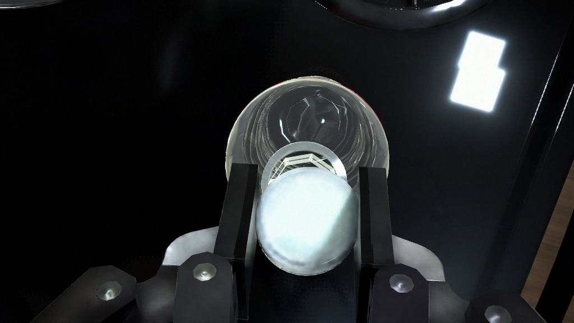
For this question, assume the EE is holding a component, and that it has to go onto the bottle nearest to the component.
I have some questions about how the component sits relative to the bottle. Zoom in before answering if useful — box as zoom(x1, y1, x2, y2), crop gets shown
zoom(230, 110, 410, 290)
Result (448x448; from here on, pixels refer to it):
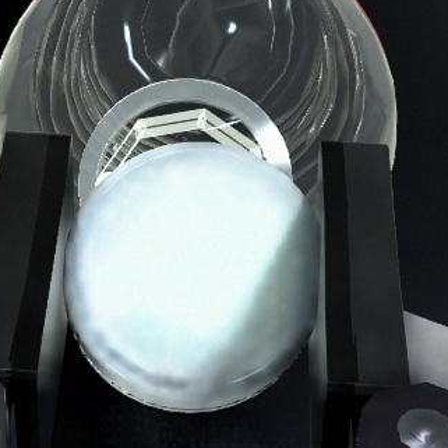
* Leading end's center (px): [192, 284]
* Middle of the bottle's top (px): [183, 205]
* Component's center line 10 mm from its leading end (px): [192, 267]
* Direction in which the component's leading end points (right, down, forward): [0.03, 0.28, 0.96]
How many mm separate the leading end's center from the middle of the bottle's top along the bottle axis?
Hard to tell when looking along the axis: probably 23 to 43 mm. A side view would settle it.
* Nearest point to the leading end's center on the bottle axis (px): [173, 259]
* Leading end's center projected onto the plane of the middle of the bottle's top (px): [200, 227]
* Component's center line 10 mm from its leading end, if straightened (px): [189, 311]
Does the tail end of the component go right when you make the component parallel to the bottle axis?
No
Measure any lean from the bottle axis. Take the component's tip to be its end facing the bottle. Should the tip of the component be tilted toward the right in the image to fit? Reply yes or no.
yes
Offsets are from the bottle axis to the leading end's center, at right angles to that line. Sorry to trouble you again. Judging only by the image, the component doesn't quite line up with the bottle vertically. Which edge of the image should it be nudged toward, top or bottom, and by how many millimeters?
Top, 3 mm
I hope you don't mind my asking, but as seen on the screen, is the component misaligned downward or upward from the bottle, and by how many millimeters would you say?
Downward, 3 mm
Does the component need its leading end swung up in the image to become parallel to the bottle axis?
Yes
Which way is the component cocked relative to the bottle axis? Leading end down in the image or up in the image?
Down
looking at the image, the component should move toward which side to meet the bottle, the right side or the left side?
the left side
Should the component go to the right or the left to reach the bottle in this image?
The left
